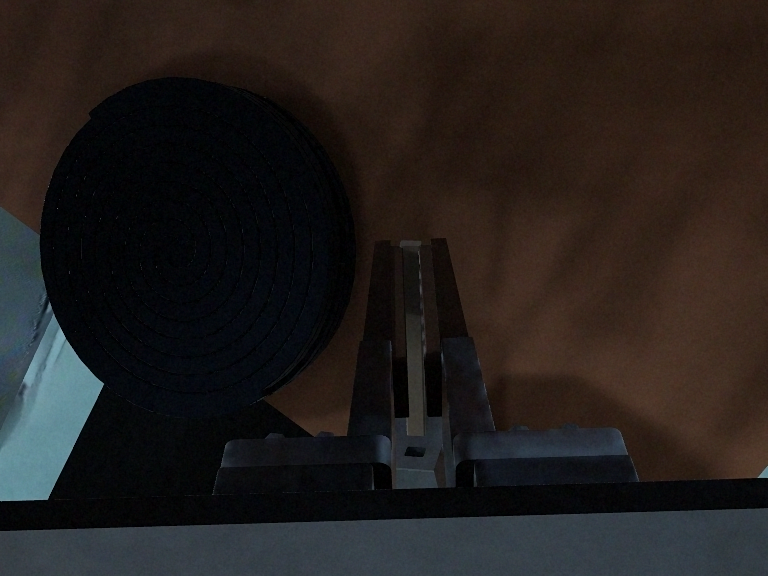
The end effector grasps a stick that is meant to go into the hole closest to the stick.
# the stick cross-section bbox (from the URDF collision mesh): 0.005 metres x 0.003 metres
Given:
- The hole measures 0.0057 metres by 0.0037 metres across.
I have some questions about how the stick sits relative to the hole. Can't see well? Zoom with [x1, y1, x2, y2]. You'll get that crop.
[360, 360, 510, 510]
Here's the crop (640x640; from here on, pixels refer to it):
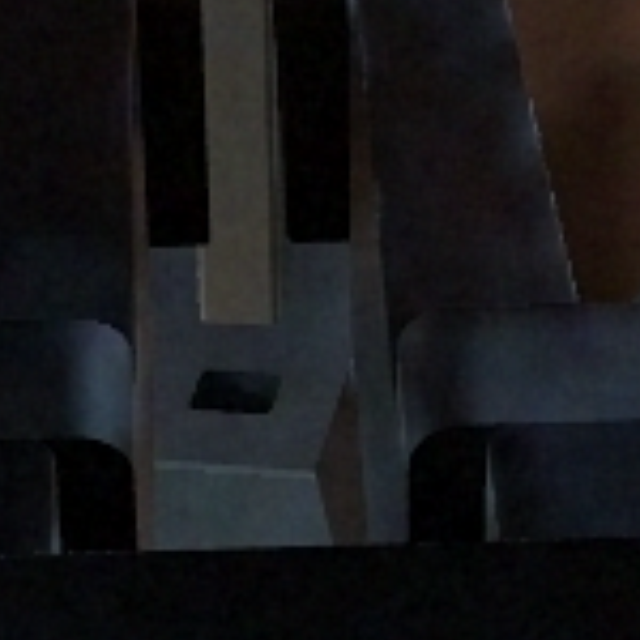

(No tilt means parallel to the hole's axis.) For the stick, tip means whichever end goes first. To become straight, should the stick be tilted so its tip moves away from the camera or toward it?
It should be tilted so its tip moves away from the camera.

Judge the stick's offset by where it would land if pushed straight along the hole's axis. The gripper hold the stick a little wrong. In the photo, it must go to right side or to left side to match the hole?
Left side

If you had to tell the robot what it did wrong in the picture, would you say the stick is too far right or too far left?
I'd say it's too far right.

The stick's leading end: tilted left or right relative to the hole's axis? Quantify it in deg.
left, 10°

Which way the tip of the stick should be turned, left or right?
It should be turned to the right.

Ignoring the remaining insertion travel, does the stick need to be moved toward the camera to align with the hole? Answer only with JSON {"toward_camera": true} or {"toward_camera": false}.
{"toward_camera": false}

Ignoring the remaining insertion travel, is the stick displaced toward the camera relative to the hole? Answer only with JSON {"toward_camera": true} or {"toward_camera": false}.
{"toward_camera": true}

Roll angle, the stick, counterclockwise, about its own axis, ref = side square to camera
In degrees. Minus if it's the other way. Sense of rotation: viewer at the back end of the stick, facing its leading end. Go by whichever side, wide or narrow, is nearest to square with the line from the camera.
-7
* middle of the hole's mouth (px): (235, 391)
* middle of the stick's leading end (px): (241, 309)
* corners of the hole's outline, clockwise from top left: (202, 368), (284, 374), (269, 415), (187, 409)
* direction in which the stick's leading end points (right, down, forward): [0.04, 0.89, 0.46]
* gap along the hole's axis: 9.0 mm
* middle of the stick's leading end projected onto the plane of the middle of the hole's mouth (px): (267, 410)
